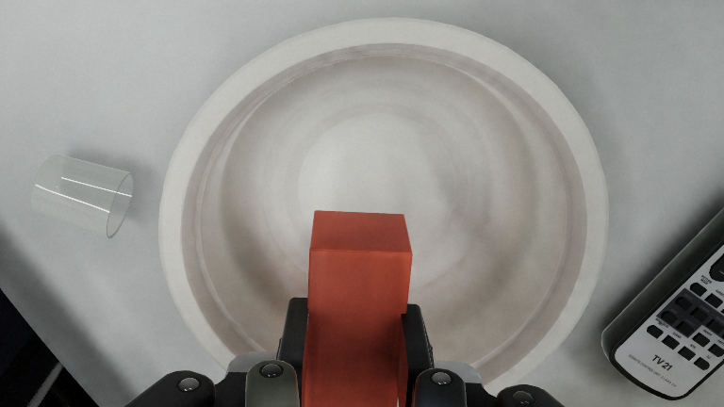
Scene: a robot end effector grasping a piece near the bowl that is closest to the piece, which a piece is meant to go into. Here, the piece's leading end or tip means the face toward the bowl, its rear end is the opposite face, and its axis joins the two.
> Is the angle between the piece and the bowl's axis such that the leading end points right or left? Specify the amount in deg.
Right, 1 degree
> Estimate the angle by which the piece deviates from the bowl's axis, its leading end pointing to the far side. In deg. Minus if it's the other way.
1
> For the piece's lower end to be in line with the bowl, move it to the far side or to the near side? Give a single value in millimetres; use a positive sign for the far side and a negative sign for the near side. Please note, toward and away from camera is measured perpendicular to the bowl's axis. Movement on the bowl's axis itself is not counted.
-11
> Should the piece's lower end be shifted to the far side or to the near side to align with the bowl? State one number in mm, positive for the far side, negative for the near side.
-11
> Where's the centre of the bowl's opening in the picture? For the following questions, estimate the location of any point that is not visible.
(386, 249)
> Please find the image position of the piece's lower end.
(353, 292)
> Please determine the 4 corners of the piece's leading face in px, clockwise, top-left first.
(314, 208), (404, 213), (389, 368), (307, 365)
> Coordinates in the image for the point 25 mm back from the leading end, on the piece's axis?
(354, 334)
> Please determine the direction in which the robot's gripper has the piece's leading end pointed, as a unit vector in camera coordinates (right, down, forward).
[-0.02, -0.37, 0.93]
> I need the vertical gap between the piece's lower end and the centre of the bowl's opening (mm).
9 mm
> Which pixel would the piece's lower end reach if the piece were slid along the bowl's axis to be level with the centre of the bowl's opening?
(353, 280)
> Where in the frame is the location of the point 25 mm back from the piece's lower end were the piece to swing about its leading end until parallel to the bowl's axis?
(356, 335)
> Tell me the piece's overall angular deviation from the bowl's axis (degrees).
1 degree
